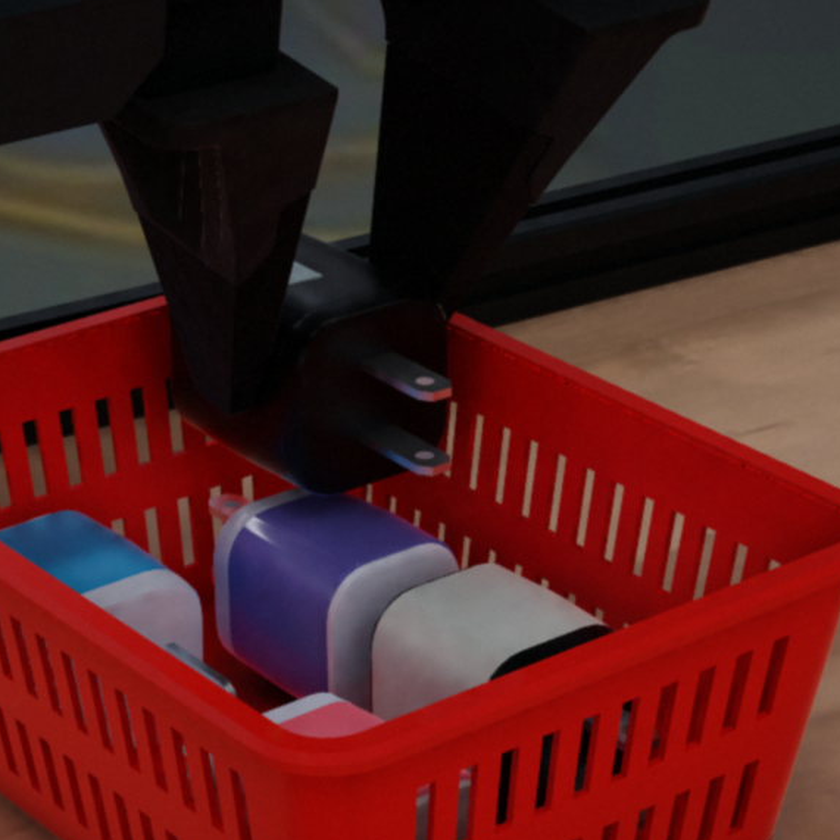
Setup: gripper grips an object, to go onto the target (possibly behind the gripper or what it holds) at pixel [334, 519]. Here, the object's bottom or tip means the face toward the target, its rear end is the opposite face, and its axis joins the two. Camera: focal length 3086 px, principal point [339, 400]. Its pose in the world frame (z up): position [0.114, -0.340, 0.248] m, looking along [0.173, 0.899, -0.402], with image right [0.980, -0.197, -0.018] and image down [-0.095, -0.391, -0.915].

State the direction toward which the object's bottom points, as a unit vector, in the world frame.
[-0.01, 0.01, -1.00]
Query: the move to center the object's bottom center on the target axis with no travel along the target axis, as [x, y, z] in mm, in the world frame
[0.4, -20.5, 0.0]
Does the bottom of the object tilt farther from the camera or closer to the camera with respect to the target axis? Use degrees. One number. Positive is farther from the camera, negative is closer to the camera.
0
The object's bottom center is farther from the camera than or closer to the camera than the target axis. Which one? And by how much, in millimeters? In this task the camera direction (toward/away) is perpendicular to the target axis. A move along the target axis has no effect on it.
20.1 mm farther
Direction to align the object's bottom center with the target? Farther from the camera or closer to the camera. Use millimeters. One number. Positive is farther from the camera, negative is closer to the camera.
-20.1
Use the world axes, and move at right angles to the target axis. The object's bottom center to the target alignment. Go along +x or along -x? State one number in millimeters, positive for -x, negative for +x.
-0.4
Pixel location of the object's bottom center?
[307, 450]
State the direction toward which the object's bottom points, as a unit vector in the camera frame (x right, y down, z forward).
[0.00, 0.91, 0.41]
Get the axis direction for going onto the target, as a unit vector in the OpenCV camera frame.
[0.02, 0.92, 0.40]
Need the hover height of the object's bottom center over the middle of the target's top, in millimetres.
3.1
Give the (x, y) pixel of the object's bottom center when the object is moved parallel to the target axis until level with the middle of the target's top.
[307, 466]
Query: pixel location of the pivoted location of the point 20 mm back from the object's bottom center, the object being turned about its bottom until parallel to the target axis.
[304, 338]
